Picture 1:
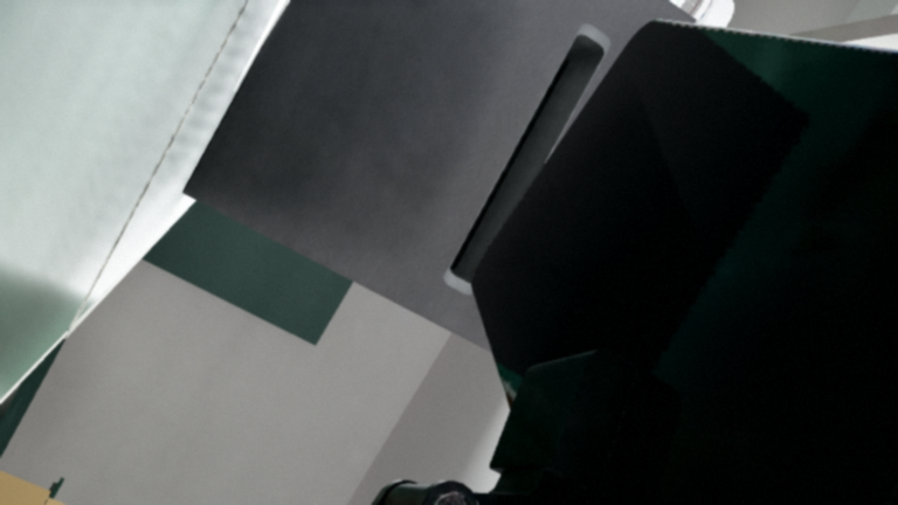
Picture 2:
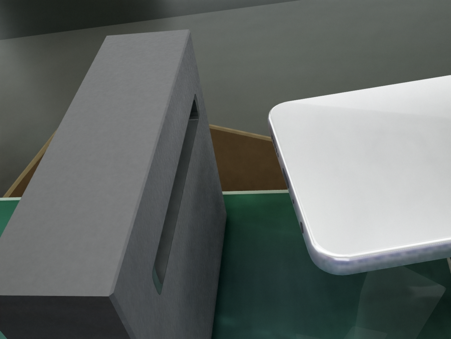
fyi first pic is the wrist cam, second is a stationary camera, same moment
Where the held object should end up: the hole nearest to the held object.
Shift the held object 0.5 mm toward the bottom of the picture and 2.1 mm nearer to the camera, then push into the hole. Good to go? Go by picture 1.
No. That move goes the wrong way. Swing the held object's rear end 11° toward the top of the picture and 7° further from the camera, pivoting on its leading end. Move the held object 0.5 mm toward the bottom of the picture and 2.1 mm further from the camera. Then slide it straight in.
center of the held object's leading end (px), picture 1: (565, 160)
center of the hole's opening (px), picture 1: (527, 160)
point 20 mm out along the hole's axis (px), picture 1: (551, 161)
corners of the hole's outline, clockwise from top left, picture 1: (579, 31), (607, 49), (476, 287), (447, 271)
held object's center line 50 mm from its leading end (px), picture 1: (623, 214)
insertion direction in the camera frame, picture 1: [-0.23, -0.13, 0.96]
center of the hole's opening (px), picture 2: (180, 178)
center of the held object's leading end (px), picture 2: (285, 178)
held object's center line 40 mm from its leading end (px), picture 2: (405, 159)
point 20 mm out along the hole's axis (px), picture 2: (239, 176)
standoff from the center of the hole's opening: 34.7 mm
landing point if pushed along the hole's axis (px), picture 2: (181, 181)
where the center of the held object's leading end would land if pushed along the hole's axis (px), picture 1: (521, 157)
